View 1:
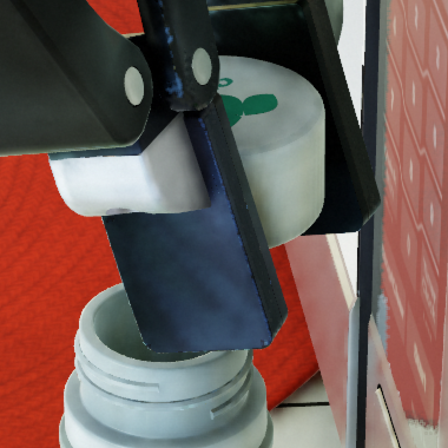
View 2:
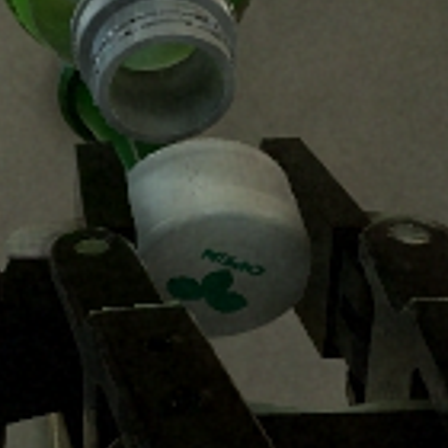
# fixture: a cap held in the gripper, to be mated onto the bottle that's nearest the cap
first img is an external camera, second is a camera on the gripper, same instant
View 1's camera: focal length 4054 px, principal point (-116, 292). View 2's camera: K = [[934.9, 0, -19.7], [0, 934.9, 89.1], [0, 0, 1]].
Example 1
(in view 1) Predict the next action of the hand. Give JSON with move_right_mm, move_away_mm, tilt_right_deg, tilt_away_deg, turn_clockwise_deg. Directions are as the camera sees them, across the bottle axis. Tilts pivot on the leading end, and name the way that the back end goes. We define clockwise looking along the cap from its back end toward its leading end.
{"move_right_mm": -8.6, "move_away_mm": 0.6, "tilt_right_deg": 0, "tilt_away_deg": 0, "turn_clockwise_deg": 0}
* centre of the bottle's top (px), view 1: (163, 321)
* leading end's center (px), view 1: (221, 204)
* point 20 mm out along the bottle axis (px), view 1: (162, 208)
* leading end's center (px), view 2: (199, 203)
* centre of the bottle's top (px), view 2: (166, 91)
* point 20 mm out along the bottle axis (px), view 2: (183, 163)
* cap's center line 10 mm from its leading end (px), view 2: (209, 246)
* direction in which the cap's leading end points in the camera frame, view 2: [0.02, -0.59, 0.81]
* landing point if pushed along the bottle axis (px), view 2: (180, 125)
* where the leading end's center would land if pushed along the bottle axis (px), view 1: (221, 323)
